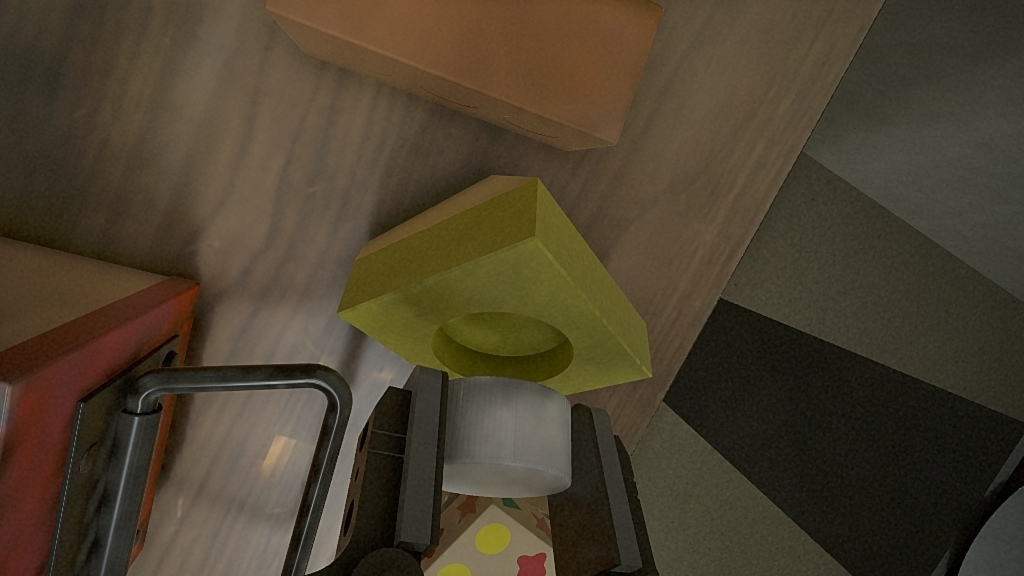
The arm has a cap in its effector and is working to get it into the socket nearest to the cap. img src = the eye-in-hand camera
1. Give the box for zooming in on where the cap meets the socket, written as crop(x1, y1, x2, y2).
crop(300, 160, 700, 560)
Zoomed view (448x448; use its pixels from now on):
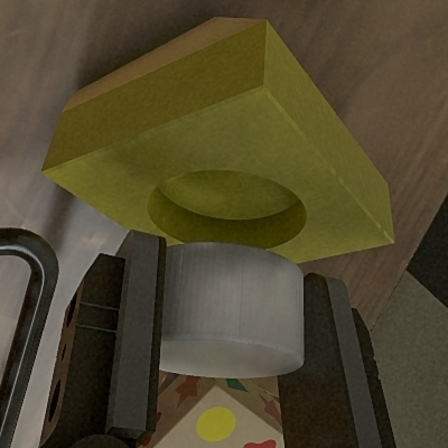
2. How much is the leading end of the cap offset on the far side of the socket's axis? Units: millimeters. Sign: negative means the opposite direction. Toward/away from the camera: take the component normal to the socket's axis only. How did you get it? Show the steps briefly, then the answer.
Leading end at [220, 274], socket at [226, 215]
Gap along the axis ≈ 22.6 mm
Pushed straight in, it lands at [228, 189]
Its miss has a component of 26.4 px nearer to the camera
Scale that way ≈ 2.03 px/mm
Offset = 26.4 / 2.03 = 13.0 mm
=> -13.0
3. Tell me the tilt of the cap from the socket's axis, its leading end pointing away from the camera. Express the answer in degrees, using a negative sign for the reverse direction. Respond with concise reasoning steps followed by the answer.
Leading end at [220, 274]
10 mm back along its center line: [217, 319]
If it were straight, that would be at [216, 318]
The difference has a component of 1.3 px further from the camera
At about 1.67 px/mm, that's 1.3 / 1.67 = 0.8 mm
Its rear end leans asin(0.8 / 10) = 5° that way, so its leading end points nearer to the camera
=> -5
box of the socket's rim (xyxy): [147, 169, 306, 252]
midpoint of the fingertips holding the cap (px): [224, 299]
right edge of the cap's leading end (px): [302, 280]
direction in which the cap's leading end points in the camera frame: [0.05, -0.84, 0.55]
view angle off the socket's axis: 60°
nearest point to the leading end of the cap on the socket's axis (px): [219, 296]
